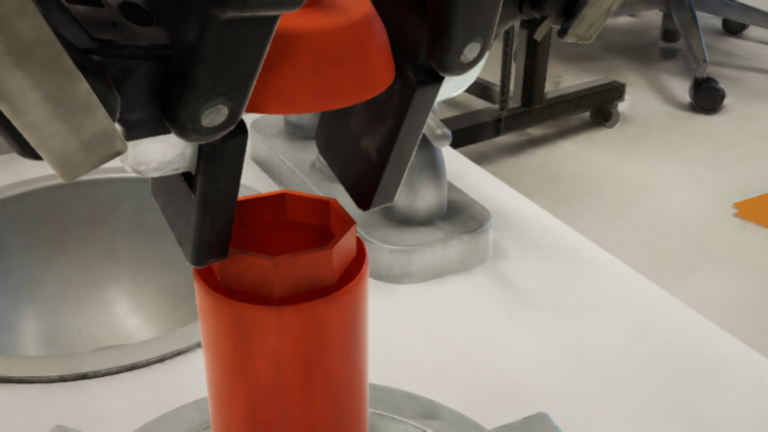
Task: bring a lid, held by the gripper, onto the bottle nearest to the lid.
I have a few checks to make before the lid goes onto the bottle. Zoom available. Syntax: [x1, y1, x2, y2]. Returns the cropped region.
[100, 0, 530, 430]
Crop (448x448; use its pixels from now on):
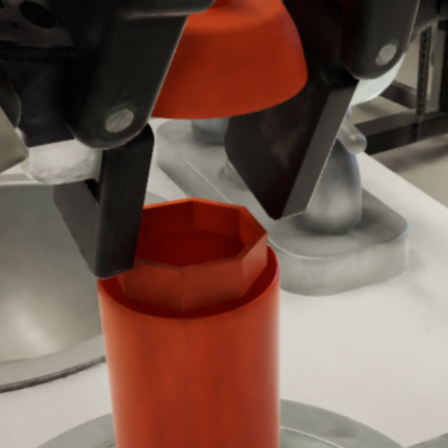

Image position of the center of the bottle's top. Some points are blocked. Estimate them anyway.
(186, 231)

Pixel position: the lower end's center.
(202, 80)

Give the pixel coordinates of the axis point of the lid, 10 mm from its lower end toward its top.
(198, 21)

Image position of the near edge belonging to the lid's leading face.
(205, 119)

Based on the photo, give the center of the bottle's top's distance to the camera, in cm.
17.6 cm

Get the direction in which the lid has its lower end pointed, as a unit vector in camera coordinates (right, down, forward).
[0.01, 0.88, 0.48]

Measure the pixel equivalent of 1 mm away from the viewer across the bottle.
2.5

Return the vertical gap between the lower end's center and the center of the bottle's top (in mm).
31

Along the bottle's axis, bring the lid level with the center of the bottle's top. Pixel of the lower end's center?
(207, 240)

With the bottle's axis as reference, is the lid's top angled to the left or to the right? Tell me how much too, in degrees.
1 degree left

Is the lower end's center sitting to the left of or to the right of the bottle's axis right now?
right

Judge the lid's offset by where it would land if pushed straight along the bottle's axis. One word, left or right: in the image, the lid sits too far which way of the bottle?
right

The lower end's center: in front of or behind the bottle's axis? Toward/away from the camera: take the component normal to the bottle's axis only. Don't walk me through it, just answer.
in front

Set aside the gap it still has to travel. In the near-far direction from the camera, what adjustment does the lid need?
Move it farther from the camera.
